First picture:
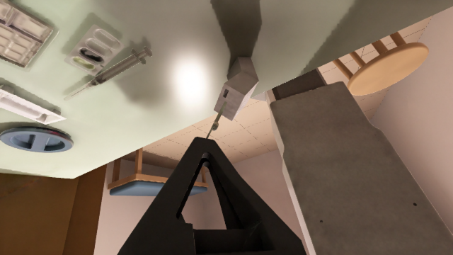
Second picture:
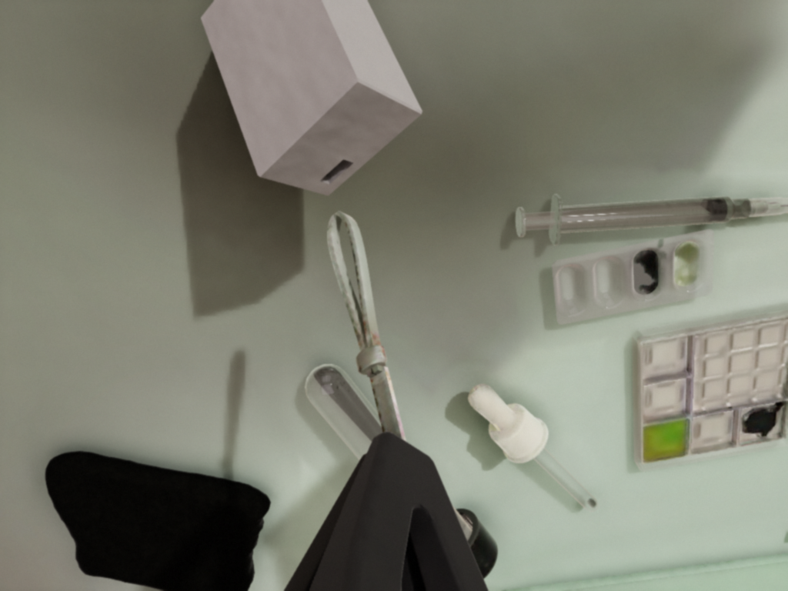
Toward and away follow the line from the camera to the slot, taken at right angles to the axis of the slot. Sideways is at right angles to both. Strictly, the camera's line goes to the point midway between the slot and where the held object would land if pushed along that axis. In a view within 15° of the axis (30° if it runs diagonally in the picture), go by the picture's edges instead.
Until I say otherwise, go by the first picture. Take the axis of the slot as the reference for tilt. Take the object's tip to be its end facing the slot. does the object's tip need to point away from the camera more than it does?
no

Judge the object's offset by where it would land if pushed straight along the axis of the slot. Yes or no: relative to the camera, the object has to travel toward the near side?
No

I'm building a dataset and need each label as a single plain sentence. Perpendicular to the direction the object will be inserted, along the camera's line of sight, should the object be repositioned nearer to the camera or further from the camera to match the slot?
It should be repositioned further from the camera.

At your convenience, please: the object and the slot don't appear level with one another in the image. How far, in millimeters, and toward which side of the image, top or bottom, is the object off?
Toward the bottom, 7.2 mm

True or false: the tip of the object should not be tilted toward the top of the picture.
True

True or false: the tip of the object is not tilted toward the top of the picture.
False

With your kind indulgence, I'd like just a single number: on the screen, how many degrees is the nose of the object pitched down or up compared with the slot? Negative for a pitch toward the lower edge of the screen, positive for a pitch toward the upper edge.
+10°
